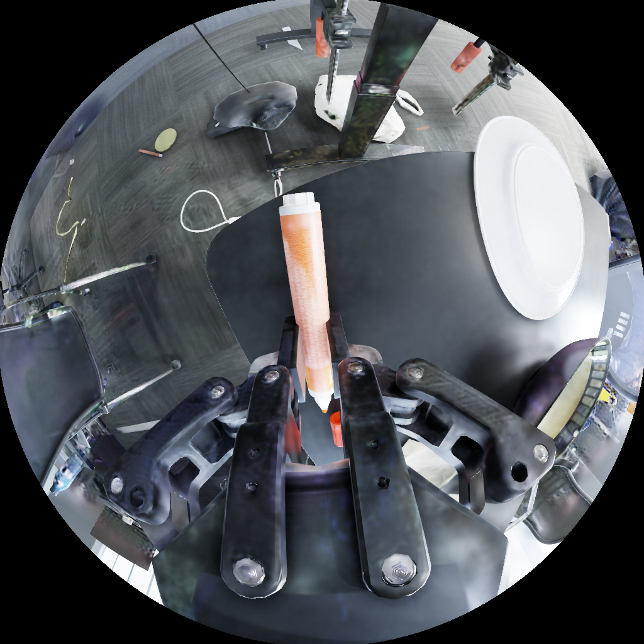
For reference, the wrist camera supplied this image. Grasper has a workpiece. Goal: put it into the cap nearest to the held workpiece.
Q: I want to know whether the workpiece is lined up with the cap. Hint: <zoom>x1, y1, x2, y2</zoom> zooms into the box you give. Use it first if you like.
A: <zoom>280, 360, 380, 460</zoom>
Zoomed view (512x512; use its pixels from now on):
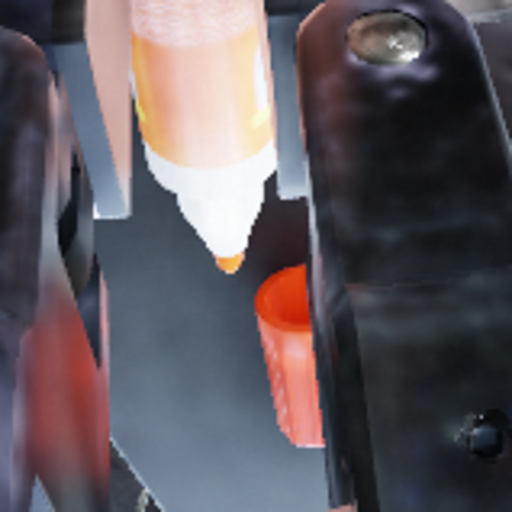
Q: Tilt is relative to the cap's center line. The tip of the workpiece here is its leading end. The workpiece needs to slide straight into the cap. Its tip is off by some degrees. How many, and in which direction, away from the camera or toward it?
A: 14 degrees, away from the camera.
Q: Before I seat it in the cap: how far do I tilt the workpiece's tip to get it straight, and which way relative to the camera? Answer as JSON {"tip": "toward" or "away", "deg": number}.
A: {"tip": "toward", "deg": 14}
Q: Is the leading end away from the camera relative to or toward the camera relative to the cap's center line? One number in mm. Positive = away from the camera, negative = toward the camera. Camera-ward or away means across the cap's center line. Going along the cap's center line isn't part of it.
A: -3.5
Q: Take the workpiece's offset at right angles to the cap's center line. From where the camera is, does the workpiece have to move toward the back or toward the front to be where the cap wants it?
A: back
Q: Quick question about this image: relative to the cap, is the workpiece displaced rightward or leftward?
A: It's displaced leftward.
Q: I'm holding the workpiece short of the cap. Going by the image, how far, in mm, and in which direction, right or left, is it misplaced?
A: 9.7 mm, left
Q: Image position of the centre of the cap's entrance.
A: [306, 297]
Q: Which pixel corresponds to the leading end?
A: [230, 270]
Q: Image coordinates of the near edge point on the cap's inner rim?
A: [310, 324]
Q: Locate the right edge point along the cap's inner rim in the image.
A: [346, 292]
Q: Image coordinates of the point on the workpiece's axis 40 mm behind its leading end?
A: [202, 60]
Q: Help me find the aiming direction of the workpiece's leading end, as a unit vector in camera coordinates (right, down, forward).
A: [0.09, 0.85, 0.53]
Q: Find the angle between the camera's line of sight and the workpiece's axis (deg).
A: 35°
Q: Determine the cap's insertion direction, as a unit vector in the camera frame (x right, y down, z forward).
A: [0.10, 0.95, 0.31]
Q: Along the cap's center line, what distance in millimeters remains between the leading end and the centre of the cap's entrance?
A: 9.5 mm
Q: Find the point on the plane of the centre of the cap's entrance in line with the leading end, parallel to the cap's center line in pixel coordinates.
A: [237, 321]
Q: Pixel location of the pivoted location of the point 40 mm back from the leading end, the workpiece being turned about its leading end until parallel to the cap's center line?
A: [196, 9]
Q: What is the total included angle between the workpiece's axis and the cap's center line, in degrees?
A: 14°
